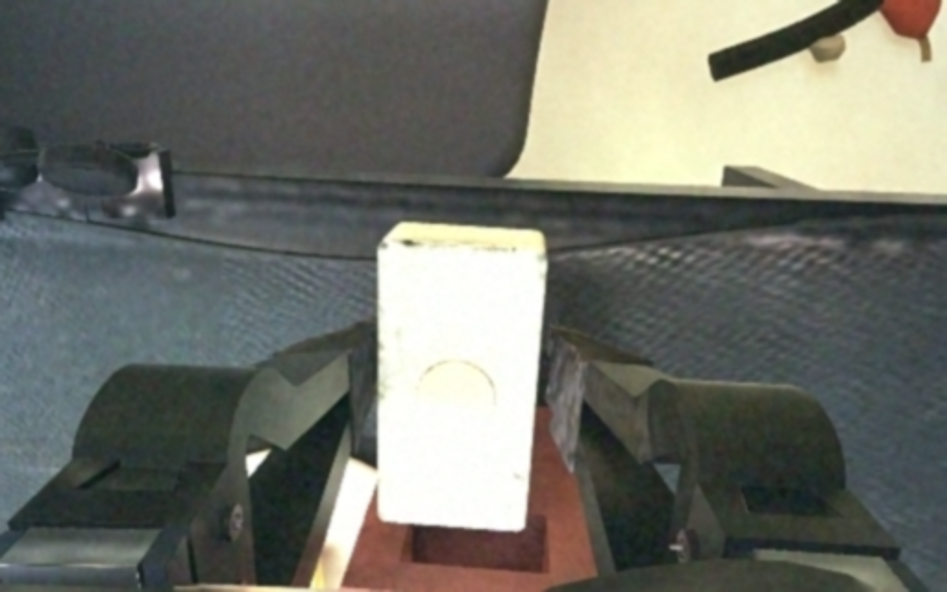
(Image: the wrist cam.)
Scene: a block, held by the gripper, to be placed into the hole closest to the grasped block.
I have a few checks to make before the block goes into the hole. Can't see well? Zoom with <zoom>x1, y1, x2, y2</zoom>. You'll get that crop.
<zoom>130, 102, 620, 592</zoom>
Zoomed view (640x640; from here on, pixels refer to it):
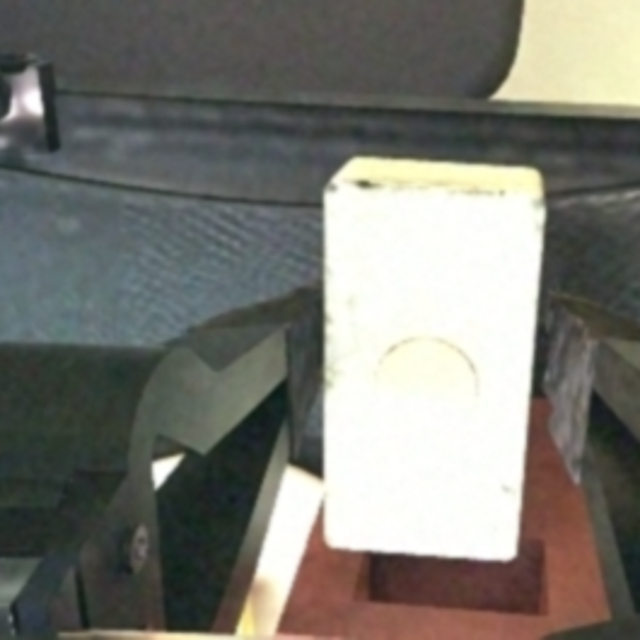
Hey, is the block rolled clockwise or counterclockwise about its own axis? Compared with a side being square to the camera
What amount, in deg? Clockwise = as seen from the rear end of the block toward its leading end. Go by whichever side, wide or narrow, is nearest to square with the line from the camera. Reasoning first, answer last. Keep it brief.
Across its leading end, its midline runs from (335, 515) to (515, 528)
Square to the camera, that would run from (334, 520) to (515, 524)
So it's rolled about 5° clockwise
Answer: clockwise, 5°
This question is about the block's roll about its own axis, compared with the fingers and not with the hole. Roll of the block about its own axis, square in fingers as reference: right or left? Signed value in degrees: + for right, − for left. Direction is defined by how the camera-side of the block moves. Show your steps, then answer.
Across its leading end, its midline runs from (335, 515) to (515, 528)
Square in the fingers, that would run from (334, 520) to (515, 524)
So it's rolled about 4° left
Answer: -4
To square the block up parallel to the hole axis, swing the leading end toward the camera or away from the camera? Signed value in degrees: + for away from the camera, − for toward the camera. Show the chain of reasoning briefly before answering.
Leading end at (425, 522)
50 mm back along its center line: (431, 283)
If it were straight, that would be at (432, 287)
The difference has a component of 3.6 px away from the camera
At about 2.06 px/mm, that's 3.6 / 2.06 = 1.7 mm
Its rear end leans asin(1.7 / 50) = 2° that way, so its leading end points toward the camera
Answer: +2
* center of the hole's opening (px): (453, 568)
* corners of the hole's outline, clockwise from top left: (370, 526), (544, 539), (549, 616), (351, 600)
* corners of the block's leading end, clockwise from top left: (345, 486), (515, 498), (515, 563), (324, 548)
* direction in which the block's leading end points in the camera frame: [-0.03, 0.95, 0.30]
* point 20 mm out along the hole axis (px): (457, 485)
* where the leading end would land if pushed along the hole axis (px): (423, 573)
